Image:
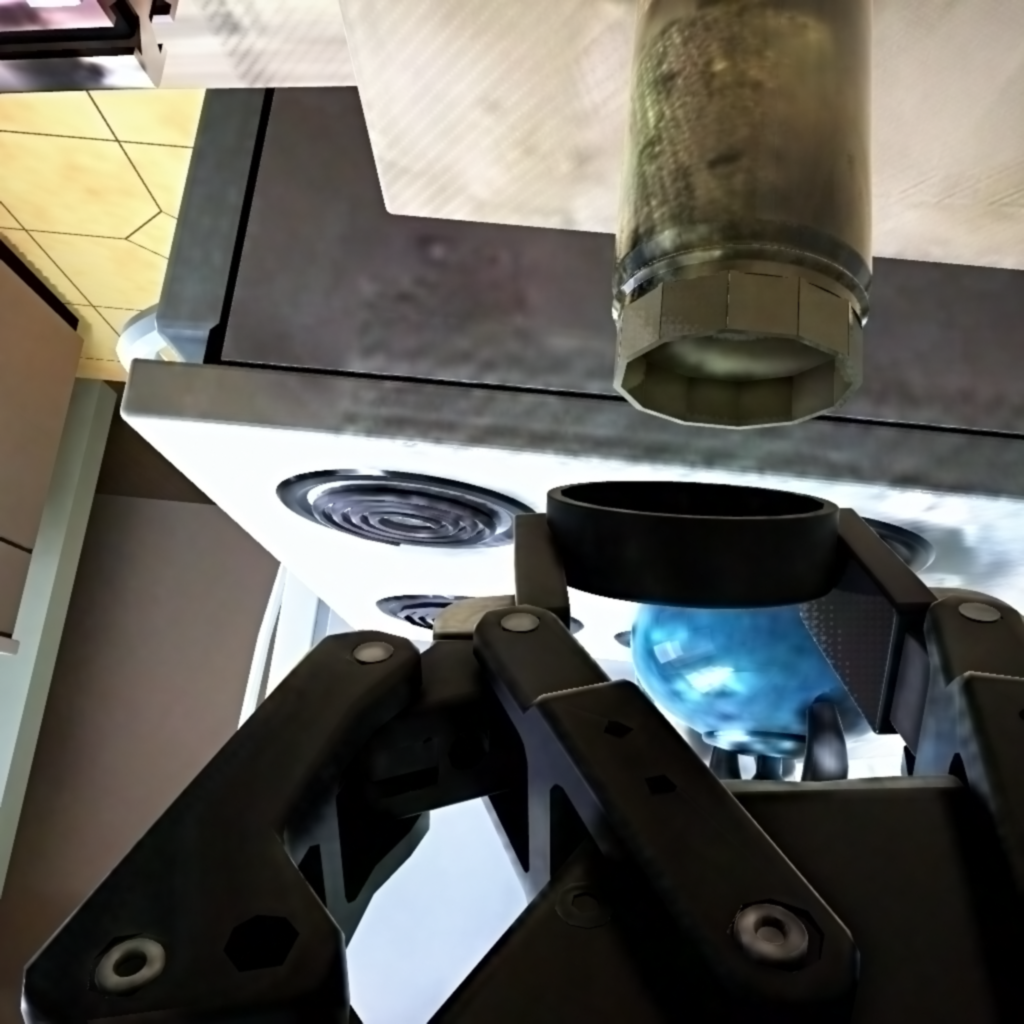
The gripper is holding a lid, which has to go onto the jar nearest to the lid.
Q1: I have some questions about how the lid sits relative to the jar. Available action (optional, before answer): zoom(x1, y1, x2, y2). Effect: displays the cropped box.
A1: zoom(430, 170, 990, 730)
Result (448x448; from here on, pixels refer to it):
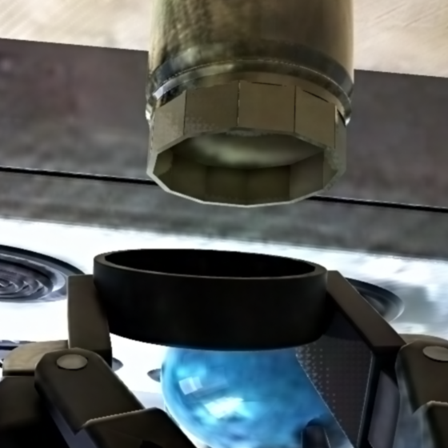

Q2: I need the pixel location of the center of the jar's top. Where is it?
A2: (242, 172)

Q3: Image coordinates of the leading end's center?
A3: (207, 261)

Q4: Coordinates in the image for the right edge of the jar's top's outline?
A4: (343, 174)

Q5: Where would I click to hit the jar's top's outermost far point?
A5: (239, 207)

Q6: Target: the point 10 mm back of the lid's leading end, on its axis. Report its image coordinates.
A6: (204, 308)

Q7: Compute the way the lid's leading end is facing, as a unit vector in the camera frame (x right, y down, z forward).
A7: [0.03, -0.99, -0.15]

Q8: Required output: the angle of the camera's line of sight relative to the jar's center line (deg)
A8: 66.0°

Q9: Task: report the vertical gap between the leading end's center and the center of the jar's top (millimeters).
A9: 20.7 mm

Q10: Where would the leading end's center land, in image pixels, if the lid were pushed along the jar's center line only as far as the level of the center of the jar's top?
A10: (212, 170)

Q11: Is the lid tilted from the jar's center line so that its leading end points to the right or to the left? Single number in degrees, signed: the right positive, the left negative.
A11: 0.5

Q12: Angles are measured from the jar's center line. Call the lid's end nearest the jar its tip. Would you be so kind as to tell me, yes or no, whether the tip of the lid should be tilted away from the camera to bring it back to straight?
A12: Yes

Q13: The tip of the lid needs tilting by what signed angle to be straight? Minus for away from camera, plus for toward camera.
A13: -24.5°

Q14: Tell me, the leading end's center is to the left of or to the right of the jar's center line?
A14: left
